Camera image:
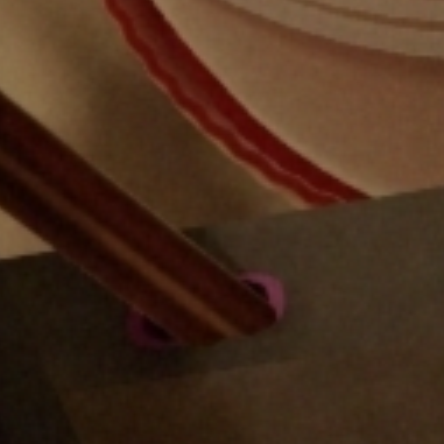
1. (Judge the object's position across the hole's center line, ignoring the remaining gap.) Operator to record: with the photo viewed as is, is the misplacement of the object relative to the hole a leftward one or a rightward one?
Rightward
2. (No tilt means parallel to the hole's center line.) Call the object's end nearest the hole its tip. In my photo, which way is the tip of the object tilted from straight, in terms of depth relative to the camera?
Away from the camera
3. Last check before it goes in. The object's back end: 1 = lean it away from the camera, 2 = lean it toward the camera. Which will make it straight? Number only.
1
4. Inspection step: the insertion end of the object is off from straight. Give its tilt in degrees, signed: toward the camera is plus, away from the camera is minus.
-6°
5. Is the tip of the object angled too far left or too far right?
Too far right
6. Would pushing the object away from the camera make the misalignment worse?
No
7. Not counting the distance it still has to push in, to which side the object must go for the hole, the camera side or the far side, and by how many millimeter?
To the far side, 2.6 mm.
